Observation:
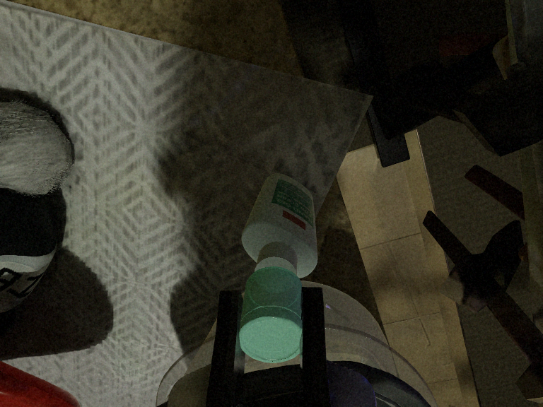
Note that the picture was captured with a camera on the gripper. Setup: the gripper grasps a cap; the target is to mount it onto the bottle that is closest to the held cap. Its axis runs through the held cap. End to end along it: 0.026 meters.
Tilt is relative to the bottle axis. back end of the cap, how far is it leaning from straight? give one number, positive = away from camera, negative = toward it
+5.7°
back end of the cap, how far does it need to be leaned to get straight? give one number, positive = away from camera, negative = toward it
-5.7°
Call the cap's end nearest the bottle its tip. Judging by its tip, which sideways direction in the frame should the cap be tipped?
Right
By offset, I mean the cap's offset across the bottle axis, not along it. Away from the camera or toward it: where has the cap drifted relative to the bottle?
Away from it
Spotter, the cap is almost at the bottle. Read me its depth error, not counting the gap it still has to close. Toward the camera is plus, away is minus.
-1.8 mm
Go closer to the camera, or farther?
Closer.
